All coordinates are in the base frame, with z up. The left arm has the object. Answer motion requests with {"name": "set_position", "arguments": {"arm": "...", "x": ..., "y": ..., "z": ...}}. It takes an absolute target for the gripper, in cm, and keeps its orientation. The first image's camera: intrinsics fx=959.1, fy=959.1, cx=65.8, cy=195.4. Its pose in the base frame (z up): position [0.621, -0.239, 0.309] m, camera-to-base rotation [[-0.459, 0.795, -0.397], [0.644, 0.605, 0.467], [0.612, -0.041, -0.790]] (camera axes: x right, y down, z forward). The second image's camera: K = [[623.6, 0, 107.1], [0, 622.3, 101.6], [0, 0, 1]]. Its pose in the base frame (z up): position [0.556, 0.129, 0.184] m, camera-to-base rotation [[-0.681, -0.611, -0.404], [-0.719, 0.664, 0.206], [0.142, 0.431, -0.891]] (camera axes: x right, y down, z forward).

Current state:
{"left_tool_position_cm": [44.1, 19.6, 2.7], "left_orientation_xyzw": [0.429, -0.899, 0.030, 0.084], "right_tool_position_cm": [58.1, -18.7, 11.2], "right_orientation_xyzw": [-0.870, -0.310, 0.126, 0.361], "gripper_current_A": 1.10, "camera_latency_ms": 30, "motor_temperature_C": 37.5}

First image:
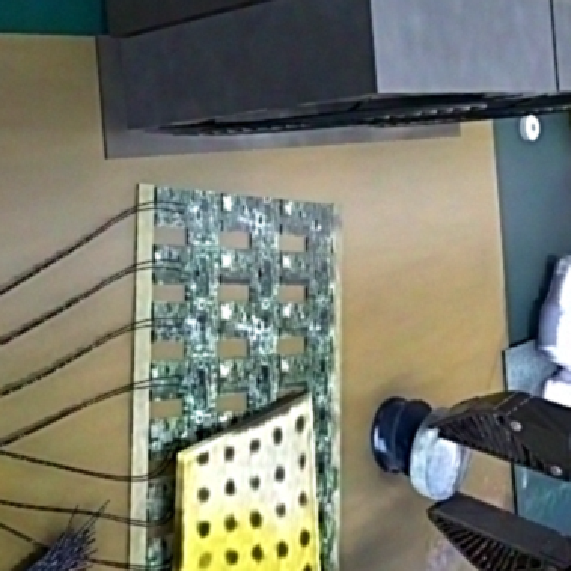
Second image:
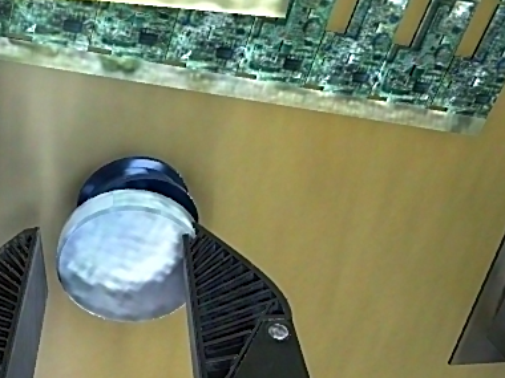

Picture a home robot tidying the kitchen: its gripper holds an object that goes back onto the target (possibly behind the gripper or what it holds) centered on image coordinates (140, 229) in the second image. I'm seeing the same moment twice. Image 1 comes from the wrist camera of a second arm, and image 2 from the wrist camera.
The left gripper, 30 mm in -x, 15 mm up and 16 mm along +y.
{"name": "set_position", "arguments": {"arm": "left", "x": 41.1, "y": 21.2, "z": 4.2}}

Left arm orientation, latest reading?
[0.429, -0.899, 0.030, 0.084]

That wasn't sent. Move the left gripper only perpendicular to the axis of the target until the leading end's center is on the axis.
{"name": "set_position", "arguments": {"arm": "left", "x": 43.8, "y": 19.2, "z": 2.7}}
